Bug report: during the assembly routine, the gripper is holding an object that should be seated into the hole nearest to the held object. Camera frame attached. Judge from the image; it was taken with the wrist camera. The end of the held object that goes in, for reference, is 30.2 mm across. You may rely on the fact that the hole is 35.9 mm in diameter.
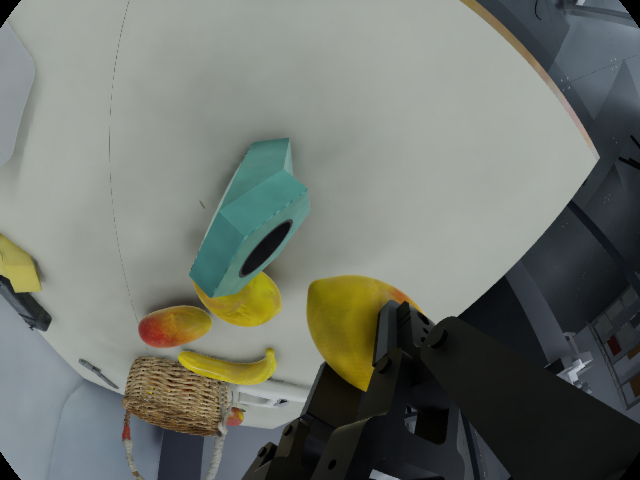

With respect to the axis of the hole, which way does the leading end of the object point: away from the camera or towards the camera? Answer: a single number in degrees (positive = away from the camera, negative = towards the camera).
9
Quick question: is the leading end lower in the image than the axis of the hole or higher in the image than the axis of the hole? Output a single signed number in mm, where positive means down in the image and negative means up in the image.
-2.2
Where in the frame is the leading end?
(310, 283)
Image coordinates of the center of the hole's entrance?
(266, 249)
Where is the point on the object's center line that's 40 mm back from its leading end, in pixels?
(372, 335)
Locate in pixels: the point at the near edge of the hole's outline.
(259, 243)
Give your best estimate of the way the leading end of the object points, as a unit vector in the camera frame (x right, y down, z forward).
[-0.75, -0.62, 0.24]
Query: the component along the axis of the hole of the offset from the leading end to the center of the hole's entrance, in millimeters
28.3 mm
